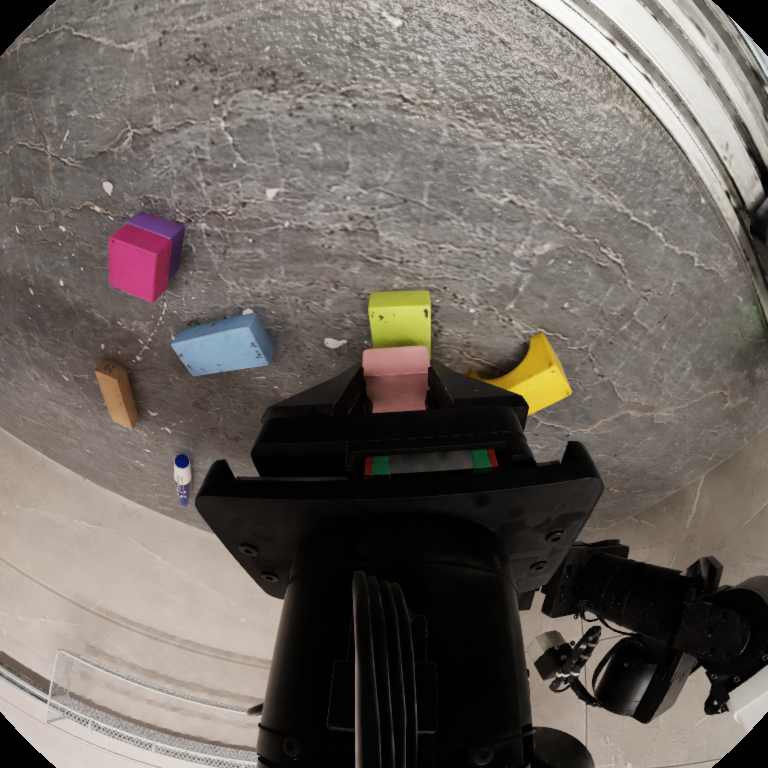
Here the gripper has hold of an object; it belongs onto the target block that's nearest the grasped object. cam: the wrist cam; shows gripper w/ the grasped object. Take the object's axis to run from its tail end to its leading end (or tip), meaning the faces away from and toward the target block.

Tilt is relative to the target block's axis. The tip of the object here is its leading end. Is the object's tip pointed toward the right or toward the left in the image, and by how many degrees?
Toward the left, 4.4°
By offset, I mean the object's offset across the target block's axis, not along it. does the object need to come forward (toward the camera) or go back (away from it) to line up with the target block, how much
forward, 9 mm
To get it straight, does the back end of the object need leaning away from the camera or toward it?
Toward the camera
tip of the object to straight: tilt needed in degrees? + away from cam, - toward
+12.4°
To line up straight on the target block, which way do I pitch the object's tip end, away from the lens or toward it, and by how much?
Away from the lens, 12.4°
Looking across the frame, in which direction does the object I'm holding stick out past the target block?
To the left.
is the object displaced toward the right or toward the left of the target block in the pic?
toward the left
